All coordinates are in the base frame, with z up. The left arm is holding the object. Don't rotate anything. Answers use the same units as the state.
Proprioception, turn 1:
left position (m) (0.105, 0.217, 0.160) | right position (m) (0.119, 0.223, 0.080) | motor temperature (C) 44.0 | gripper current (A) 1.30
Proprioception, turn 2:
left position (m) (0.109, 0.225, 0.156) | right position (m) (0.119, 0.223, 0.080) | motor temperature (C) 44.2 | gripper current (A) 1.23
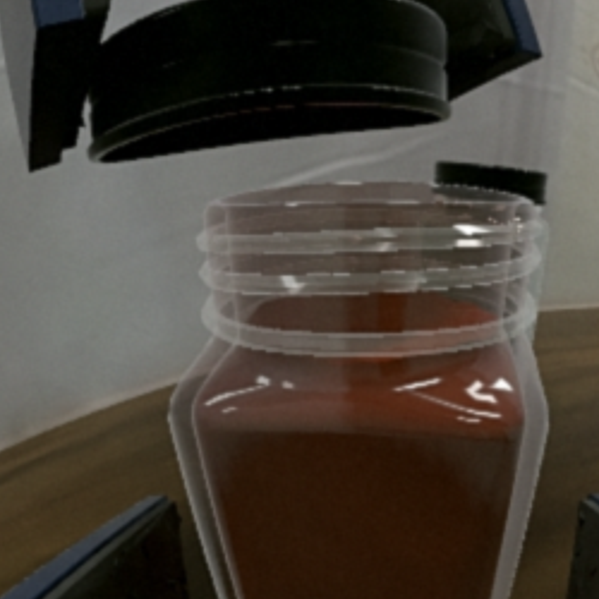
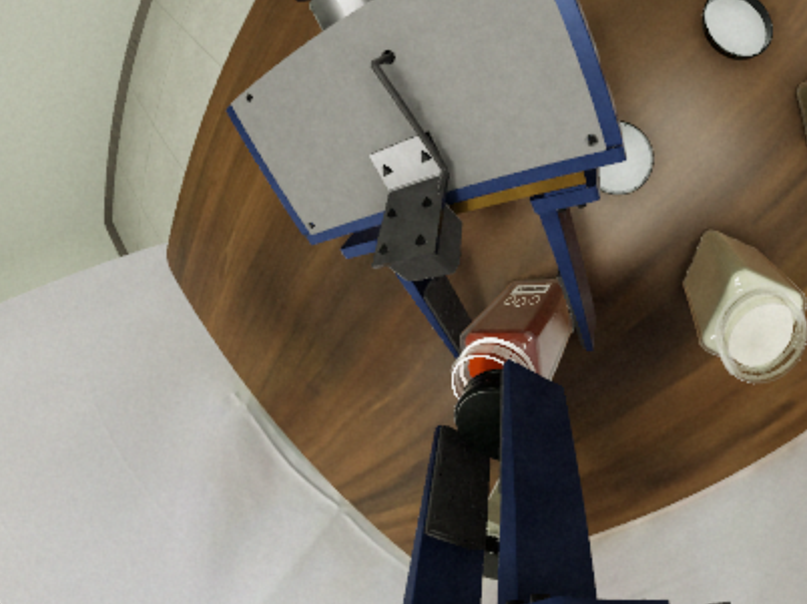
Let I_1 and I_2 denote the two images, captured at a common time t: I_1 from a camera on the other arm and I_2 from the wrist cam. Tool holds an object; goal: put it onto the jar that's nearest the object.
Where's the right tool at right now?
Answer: (0.119, 0.223, 0.080)
